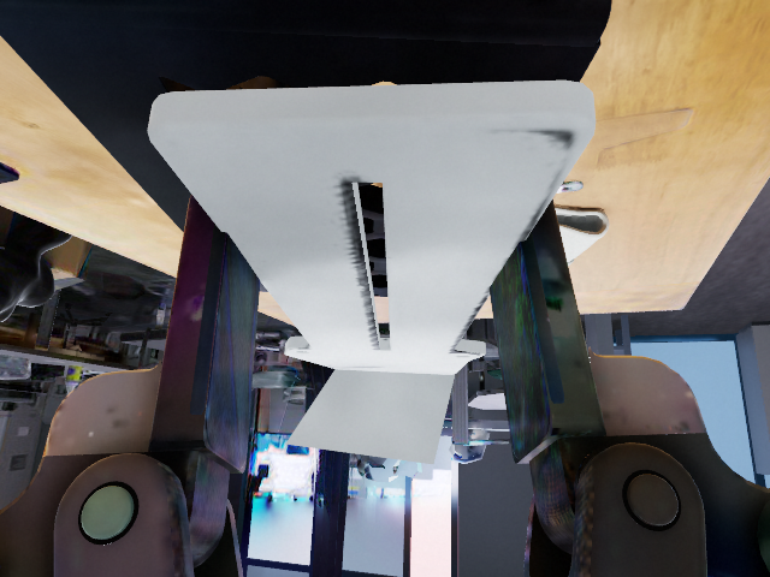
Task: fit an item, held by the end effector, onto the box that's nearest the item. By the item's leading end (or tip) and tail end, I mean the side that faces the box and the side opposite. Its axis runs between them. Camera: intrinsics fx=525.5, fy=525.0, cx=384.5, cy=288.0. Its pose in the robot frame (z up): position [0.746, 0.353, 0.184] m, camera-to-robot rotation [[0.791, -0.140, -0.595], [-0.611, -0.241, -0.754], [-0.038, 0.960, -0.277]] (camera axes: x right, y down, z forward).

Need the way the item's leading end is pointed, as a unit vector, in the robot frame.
[-0.01, 0.00, -1.00]

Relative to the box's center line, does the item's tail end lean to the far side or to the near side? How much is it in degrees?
0°

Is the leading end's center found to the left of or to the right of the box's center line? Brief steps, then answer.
Leading end at (393, 311), box at (332, 224)
Gap along the axis ≈ 19.3 mm
Pushed straight on, it lands at (396, 237)
Its miss has a component of 64.6 px right
Scale that way ≈ 4.06 px/mm
Offset = 64.6 / 4.06 = 15.9 mm
Final answer: Right

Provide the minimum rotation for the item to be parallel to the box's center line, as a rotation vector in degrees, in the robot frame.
[0, -1, 0]

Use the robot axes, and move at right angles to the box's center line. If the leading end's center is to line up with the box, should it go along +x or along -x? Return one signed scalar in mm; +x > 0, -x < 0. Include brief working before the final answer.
Move right ≈ -15.9 mm, along [0.76, -0.65, 0.00]
Move to the far side ≈ -5.9 mm, along [-0.65, -0.76, 0.00]
x: -15.9 × 0.76 + -5.9 × -0.65 = -8.2 mm
Final answer: -8.2

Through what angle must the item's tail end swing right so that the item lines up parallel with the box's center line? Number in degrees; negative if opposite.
0

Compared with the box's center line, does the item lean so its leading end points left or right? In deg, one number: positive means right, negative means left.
0

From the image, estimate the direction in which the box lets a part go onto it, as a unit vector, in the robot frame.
[0.00, 0.00, -1.00]

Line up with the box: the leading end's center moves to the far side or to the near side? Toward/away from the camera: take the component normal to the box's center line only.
Near side

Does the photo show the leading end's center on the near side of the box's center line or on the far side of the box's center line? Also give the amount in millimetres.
Far side, 5.9 mm

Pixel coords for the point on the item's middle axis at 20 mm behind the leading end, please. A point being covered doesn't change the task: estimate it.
(391, 395)

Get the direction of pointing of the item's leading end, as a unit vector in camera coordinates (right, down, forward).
[0.03, -0.96, 0.28]

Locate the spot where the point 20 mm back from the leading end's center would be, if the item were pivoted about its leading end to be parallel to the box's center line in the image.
(390, 395)

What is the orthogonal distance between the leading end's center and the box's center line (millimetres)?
17.0 mm
